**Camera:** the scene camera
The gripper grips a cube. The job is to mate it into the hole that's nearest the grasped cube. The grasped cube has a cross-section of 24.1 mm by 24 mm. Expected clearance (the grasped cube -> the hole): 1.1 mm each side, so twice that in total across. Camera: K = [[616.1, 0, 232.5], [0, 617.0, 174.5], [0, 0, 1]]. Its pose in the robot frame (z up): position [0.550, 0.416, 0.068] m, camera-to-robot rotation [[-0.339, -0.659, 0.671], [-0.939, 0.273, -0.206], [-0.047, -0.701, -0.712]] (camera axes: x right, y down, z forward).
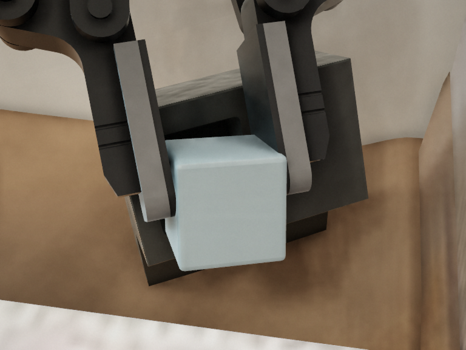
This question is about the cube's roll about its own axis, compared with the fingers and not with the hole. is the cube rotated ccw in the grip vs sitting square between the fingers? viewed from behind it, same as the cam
no
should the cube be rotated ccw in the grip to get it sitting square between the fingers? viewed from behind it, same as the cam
yes
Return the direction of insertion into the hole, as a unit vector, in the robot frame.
[0.89, 0.00, -0.45]
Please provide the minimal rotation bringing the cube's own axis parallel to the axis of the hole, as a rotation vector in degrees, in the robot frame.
[1, -1, 2]
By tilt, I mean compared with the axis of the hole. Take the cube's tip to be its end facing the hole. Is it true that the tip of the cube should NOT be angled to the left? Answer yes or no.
no
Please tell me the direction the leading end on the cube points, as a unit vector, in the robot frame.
[0.88, -0.05, -0.47]
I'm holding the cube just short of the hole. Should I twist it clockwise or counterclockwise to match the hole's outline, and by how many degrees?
Counterclockwise, 11 degrees.
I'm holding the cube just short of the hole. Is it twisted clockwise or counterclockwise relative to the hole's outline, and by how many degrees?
Clockwise, 11 degrees.
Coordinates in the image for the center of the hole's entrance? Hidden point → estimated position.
(201, 176)
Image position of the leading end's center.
(211, 183)
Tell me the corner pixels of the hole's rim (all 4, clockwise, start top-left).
(140, 141), (239, 115), (257, 208), (164, 236)
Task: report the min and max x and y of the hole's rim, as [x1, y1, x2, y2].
[140, 115, 257, 236]
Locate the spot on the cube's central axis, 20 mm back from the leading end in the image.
(229, 209)
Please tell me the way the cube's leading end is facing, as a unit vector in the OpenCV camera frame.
[-0.23, -0.26, 0.94]
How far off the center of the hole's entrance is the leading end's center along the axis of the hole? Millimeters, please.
8 mm
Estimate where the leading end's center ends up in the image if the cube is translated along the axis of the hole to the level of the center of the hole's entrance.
(203, 175)
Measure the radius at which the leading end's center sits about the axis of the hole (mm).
1 mm
